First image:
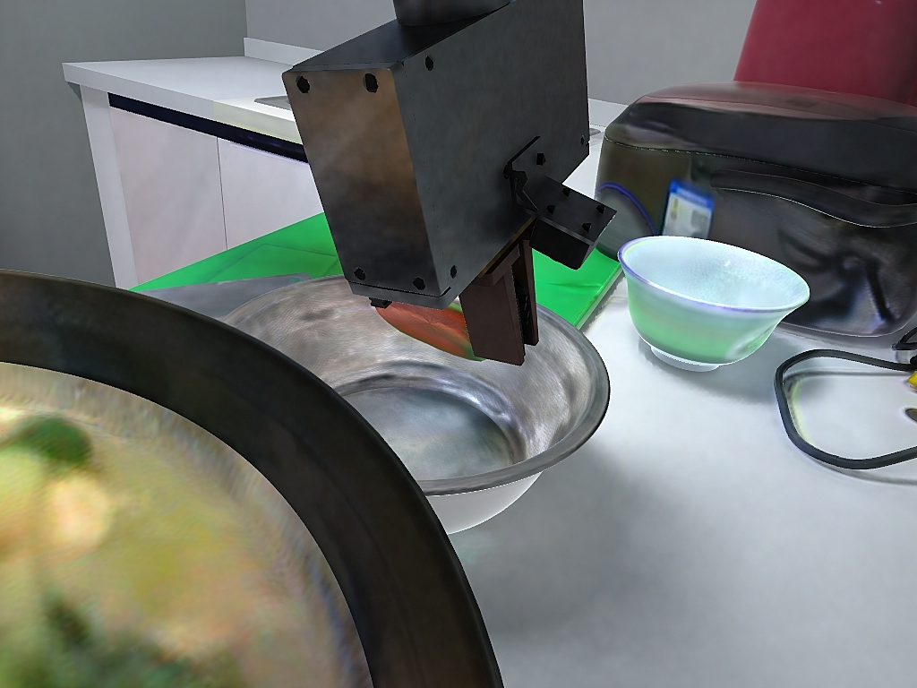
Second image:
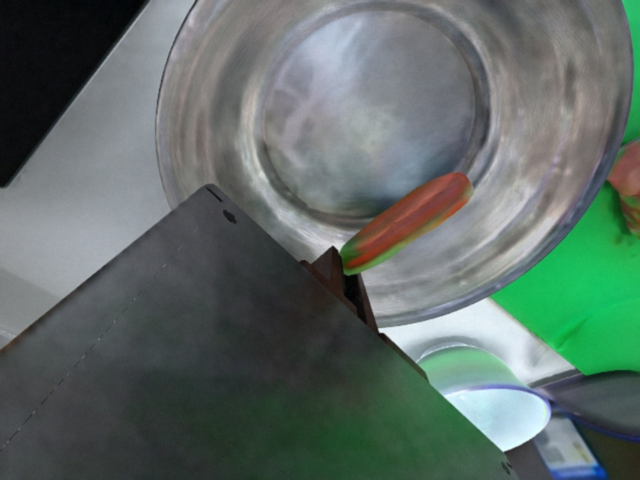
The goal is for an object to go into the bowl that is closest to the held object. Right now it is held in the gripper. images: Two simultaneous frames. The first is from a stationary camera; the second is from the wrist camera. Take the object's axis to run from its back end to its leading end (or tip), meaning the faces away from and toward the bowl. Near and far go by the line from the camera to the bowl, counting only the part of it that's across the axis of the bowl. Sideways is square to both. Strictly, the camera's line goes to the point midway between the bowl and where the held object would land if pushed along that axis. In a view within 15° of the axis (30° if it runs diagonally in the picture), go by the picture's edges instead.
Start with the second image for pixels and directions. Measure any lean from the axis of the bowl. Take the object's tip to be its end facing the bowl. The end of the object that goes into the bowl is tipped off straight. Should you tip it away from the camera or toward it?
away
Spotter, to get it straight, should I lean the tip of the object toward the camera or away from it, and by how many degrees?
Away from the camera, 4.3°
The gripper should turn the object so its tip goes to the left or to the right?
So the tip goes to the left.
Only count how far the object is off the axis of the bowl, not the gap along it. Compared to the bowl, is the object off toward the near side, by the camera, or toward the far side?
Toward the far side, 13 mm.
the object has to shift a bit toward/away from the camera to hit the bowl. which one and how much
toward, 13 mm
